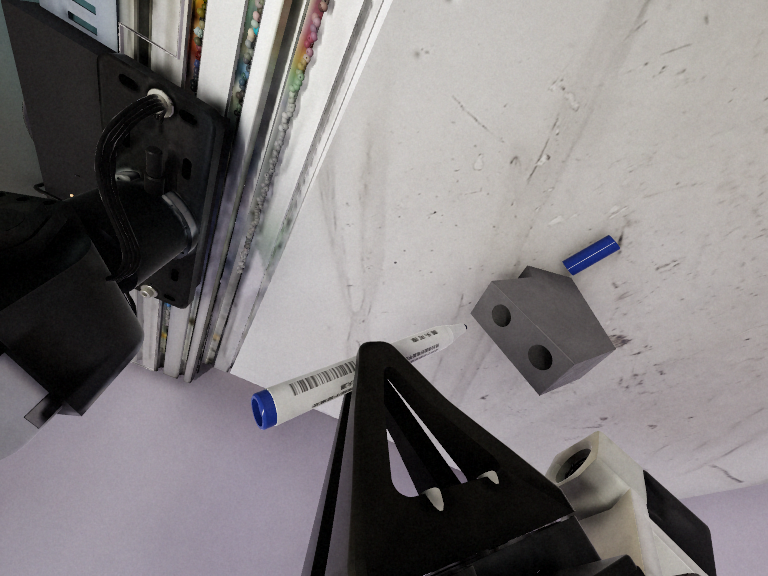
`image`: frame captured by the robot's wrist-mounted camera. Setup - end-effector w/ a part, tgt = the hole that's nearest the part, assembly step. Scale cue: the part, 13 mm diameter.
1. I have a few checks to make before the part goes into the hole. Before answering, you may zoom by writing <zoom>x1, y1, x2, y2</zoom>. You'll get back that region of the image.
<zoom>390, 240, 540, 390</zoom>
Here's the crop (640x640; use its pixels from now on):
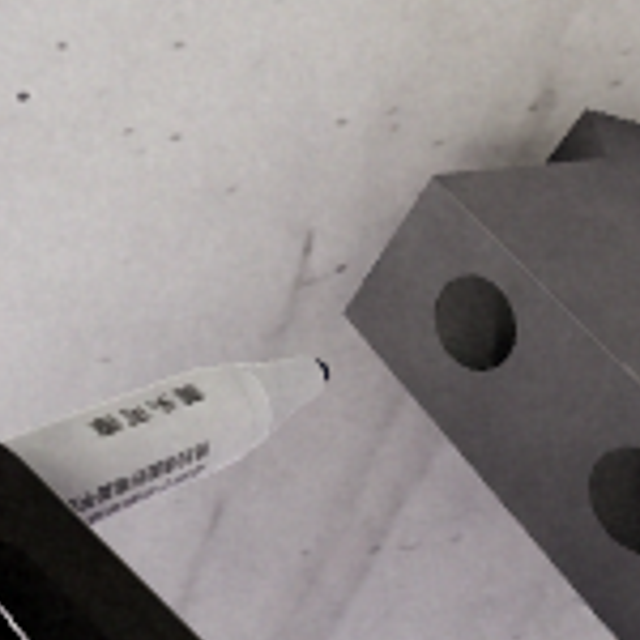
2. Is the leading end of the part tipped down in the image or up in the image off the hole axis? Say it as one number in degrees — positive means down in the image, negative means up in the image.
-6.6
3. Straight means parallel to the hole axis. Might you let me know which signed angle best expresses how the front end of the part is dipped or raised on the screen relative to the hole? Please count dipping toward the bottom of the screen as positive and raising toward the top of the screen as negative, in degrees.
-6.6°
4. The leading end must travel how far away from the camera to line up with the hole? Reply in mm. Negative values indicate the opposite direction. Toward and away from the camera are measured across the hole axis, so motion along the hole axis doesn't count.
-2
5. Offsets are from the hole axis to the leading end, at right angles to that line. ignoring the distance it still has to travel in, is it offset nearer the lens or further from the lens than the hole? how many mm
further from the lens, 2 mm
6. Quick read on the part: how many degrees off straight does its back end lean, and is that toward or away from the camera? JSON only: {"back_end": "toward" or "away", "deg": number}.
{"back_end": "toward", "deg": 11.1}
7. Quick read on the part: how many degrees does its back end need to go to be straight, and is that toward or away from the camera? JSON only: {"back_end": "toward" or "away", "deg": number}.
{"back_end": "away", "deg": 11.1}
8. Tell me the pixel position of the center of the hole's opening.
(473, 322)
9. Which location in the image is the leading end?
(326, 368)
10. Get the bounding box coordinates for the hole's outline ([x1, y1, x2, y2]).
[434, 274, 515, 370]
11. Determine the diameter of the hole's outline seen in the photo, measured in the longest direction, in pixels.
98 px
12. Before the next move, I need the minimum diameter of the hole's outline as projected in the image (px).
79 px
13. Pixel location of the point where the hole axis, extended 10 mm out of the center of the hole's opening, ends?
(430, 330)
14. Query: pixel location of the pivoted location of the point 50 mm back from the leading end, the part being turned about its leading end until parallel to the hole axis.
(40, 423)
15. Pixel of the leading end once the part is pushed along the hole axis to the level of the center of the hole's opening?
(469, 341)
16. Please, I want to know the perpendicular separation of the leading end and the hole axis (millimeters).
3 mm
